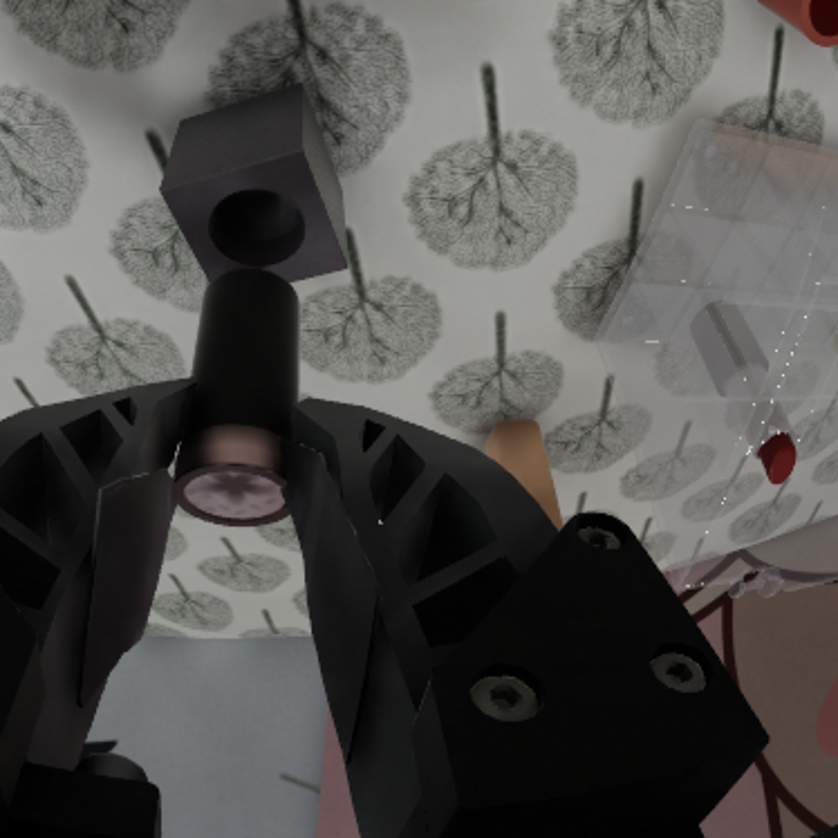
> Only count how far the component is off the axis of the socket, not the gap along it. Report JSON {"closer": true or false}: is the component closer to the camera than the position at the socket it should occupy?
{"closer": false}
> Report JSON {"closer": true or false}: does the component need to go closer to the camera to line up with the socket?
{"closer": true}
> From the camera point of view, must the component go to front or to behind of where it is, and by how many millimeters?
To front, 4.6 mm
